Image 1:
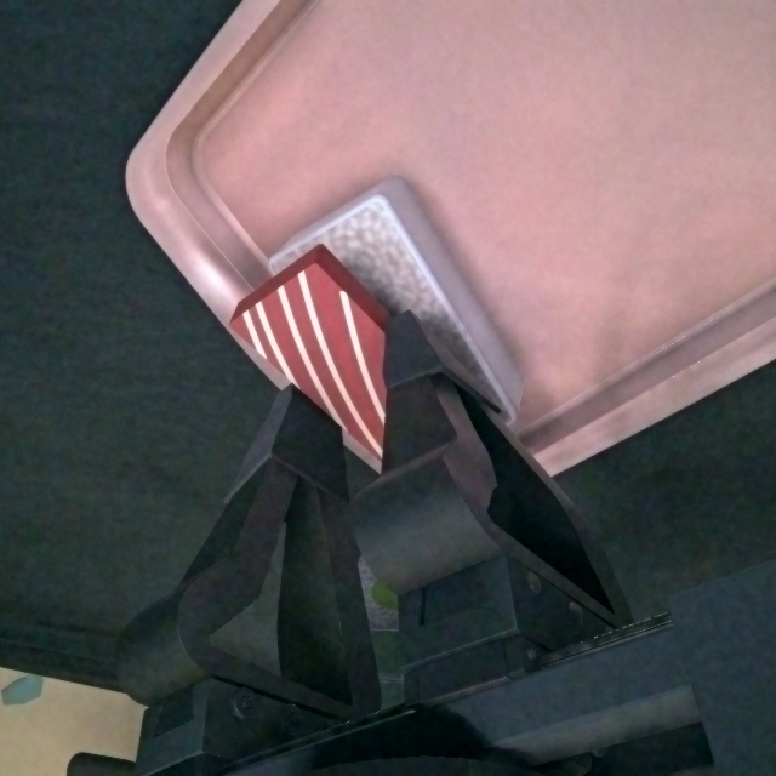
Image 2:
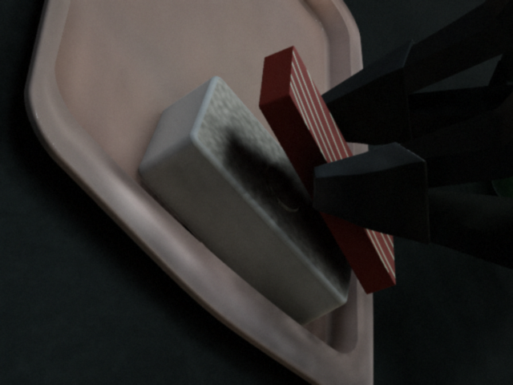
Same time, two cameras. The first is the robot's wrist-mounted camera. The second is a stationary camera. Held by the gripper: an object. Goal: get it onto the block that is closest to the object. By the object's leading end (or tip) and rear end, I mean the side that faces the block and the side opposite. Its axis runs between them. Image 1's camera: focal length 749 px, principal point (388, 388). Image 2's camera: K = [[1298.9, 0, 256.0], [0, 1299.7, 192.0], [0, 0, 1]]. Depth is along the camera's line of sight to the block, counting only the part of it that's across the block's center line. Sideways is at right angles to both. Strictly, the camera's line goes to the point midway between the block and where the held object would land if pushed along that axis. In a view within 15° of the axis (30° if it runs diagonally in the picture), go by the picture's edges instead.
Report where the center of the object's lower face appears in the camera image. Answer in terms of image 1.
(378, 372)

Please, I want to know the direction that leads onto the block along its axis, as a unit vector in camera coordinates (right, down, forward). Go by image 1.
[0.25, -0.48, 0.84]

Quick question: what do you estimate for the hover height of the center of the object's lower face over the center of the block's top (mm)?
11.0

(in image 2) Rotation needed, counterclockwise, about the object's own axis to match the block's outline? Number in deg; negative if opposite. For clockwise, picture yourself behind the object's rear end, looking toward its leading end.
-6

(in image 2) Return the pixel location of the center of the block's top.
(283, 187)

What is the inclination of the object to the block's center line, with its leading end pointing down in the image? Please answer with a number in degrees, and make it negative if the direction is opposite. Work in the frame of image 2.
-10

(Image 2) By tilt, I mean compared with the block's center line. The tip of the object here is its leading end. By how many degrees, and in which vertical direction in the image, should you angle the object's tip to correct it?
10° down

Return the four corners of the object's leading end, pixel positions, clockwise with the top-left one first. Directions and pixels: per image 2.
(263, 54), (365, 237), (367, 295), (258, 106)

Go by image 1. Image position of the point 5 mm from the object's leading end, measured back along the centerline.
(377, 384)

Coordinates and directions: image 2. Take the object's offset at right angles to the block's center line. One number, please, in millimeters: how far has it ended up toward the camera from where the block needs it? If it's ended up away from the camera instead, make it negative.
+1.2 mm

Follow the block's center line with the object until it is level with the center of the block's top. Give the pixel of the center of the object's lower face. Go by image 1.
(389, 352)

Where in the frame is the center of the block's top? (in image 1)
(392, 344)

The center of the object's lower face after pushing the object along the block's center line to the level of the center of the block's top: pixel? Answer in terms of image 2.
(286, 195)

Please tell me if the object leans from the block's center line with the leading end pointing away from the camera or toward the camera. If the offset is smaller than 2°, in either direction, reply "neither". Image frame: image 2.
toward

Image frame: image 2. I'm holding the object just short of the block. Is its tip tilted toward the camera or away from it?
Toward the camera.

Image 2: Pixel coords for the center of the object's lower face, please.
(316, 177)

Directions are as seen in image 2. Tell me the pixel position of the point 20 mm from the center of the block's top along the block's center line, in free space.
(337, 154)

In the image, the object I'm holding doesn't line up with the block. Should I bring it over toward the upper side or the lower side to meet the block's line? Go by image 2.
upper

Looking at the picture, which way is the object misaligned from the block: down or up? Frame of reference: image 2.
Down

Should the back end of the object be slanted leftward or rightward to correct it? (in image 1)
It should be slanted leftward.

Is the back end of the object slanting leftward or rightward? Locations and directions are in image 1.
It slants rightward.

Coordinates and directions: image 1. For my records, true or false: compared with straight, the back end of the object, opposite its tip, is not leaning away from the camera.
False

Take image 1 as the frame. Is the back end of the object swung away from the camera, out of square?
Yes

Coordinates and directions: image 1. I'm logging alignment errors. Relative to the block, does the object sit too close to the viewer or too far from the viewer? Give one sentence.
It sits too far from the viewer.

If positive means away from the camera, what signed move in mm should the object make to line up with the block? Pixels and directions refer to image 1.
-2.7 mm
